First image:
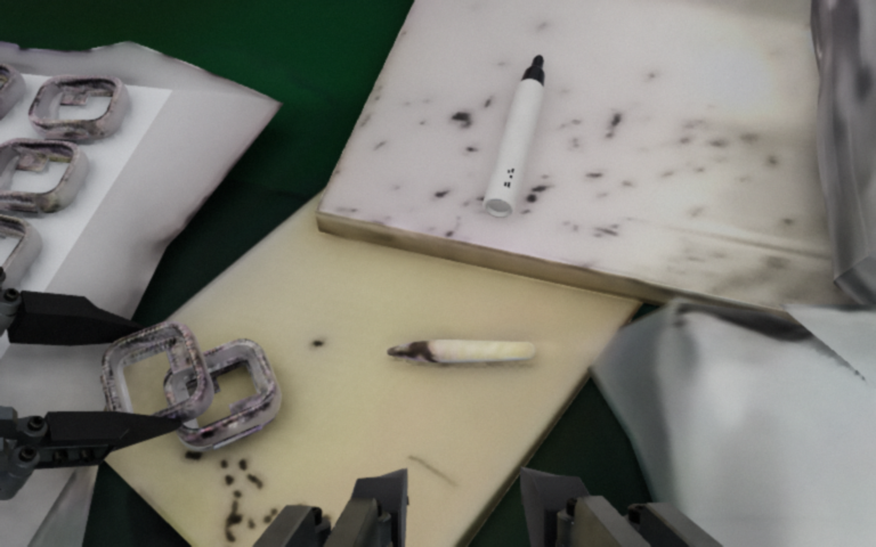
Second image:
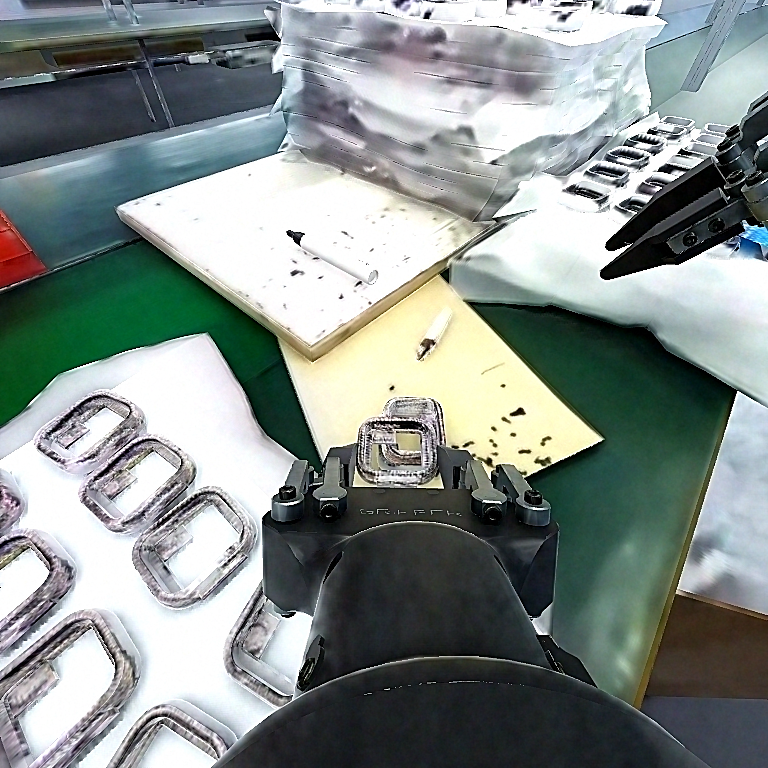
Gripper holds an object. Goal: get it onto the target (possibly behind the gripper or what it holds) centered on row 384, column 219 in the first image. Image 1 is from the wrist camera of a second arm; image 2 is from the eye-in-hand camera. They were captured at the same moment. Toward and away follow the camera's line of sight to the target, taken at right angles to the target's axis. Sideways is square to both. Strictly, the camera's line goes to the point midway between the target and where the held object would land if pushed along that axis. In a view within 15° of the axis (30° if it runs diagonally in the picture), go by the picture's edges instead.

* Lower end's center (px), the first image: (161, 382)
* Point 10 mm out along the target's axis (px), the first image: (213, 374)
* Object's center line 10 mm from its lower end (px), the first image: (154, 372)
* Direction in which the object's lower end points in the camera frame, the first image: [0.02, 0.56, 0.83]
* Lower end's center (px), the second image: (396, 453)
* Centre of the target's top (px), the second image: (414, 424)
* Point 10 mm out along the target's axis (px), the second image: (415, 415)
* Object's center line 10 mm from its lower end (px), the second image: (397, 445)
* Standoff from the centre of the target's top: 1.4 mm
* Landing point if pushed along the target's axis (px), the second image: (396, 454)
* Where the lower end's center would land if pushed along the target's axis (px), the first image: (162, 383)

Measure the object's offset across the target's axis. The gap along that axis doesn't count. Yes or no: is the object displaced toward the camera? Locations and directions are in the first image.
No

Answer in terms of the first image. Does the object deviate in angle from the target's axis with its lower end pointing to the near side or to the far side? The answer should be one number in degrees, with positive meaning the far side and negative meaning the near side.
0

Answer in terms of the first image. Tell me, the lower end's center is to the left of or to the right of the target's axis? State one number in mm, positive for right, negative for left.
-20.7

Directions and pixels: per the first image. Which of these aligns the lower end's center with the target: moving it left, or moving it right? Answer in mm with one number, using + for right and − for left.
20.7

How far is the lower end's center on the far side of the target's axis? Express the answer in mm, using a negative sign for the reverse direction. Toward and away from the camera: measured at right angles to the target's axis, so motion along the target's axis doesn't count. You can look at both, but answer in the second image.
-24.8

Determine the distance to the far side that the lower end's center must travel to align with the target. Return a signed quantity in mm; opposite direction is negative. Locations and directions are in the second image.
24.8
